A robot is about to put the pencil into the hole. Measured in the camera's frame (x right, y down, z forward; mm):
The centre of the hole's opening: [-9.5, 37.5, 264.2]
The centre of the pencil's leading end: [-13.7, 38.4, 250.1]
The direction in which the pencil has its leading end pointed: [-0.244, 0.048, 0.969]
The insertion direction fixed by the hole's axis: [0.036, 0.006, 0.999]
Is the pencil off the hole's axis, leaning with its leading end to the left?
yes
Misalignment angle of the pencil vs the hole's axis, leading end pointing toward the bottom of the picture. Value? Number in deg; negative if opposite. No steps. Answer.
2
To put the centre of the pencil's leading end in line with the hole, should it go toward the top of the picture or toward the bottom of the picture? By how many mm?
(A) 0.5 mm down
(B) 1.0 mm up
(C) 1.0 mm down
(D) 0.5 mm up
B
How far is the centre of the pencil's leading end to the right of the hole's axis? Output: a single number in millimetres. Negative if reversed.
-3.7
